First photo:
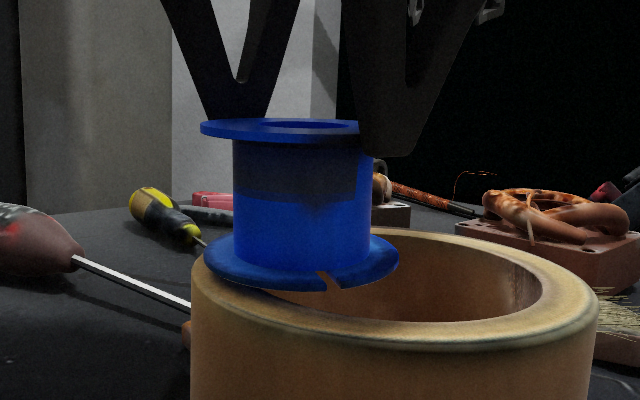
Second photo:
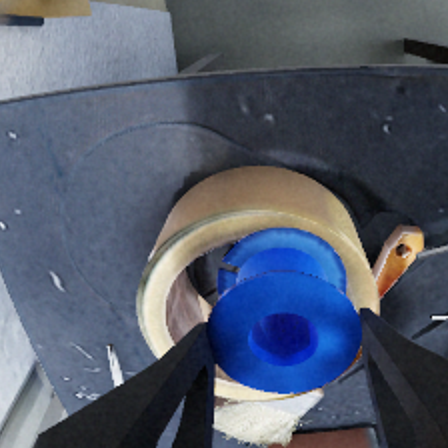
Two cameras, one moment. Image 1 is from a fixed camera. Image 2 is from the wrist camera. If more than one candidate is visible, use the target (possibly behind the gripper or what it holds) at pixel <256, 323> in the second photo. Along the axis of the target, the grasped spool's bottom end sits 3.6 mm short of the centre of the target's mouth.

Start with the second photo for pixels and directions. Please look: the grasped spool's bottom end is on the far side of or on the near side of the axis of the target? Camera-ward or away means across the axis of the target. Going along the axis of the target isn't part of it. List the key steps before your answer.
The second photo: leading end at (281, 285), target at (256, 323)
The first photo: leading end at (301, 255), target at (388, 265)
Let g be the gap along the axis, d the offset away from the second photo's camera, and s the offset to the right in the second photo
s ≈ 10.4 mm
In the second photo it looks -15.1 mm out along the axis: 0.64 g + 0.77 d - 0.03 s = -15.1
In the first photo it looks 0.7 mm out along the axis: 0.96 g + 0.21 d + 0.18 s = 0.7
Solving: g = 3.6 mm, d = -22.2 mm
=> Near side
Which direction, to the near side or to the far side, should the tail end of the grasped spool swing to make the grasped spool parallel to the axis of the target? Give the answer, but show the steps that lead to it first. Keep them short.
If it were straight, the grasped spool would be seen about 35° from end-on
It's seen about 32° from end-on
Its tail end leans 35 - 32 = 3° to the near side, so its leading end points to the far side
=> Far side
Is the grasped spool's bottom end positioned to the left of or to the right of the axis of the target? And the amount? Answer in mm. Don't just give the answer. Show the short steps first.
Leading end at (281, 285), target at (256, 323)
Gap along the axis ≈ 3.6 mm
Pushed straight in, it lands at (281, 279)
Its miss has a component of 25.5 px right
Scale that way ≈ 2.46 px/mm
Offset = 25.5 / 2.46 = 10.4 mm
=> 10.4 mm right
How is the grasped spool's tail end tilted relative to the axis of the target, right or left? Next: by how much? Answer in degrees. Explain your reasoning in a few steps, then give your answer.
Leading end at (281, 285)
30 mm back along its center line: (283, 333)
If it were straight, that would be at (285, 336)
The difference has a component of 1.8 px left
At about 3.05 px/mm, that's 1.8 / 3.05 = 0.6 mm
Its tail end leans asin(0.6 / 30) = 1° that way, so its leading end points right
=> 1° left
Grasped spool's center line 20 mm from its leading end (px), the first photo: (303, 180)
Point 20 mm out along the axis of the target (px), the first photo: (393, 194)
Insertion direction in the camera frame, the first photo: [-0.05, 0.98, 0.17]
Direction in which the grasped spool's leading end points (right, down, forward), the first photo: [-0.03, 0.98, 0.21]
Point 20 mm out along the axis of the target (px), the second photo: (256, 356)
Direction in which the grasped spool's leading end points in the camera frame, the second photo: [-0.08, -0.33, 0.94]
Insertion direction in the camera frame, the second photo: [-0.09, -0.37, 0.92]
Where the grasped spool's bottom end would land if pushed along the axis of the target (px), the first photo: (301, 269)
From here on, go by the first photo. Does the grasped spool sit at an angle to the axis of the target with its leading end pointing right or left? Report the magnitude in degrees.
1° right
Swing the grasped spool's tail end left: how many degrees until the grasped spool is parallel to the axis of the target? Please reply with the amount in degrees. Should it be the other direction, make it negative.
-1
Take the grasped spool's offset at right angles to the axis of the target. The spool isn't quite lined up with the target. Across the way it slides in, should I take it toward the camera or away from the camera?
away
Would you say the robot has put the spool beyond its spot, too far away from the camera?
No
